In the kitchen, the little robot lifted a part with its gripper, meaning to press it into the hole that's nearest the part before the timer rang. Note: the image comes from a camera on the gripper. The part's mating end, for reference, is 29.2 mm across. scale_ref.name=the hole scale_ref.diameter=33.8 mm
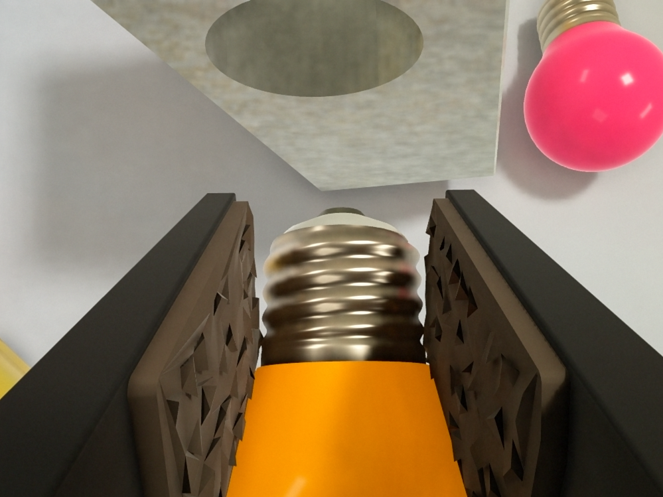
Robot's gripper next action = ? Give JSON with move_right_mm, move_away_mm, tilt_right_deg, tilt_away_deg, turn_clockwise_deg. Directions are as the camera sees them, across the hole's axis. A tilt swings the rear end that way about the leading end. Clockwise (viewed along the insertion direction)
{"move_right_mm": -3.4, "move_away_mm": -5.9, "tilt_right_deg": 1, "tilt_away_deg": 8, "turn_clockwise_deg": 0}
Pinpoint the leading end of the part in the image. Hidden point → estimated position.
(341, 211)
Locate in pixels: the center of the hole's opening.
(315, 53)
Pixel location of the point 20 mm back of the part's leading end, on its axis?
(342, 334)
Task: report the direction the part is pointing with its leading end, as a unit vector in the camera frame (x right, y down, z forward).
[-0.01, -0.97, 0.26]
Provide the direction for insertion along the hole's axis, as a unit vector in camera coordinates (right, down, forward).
[-0.03, -0.99, 0.13]
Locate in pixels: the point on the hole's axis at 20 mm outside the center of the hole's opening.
(318, 176)
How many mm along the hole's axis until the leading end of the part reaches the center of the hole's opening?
24.2 mm
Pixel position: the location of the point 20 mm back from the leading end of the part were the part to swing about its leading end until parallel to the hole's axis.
(344, 335)
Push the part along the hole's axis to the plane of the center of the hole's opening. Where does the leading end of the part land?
(336, 69)
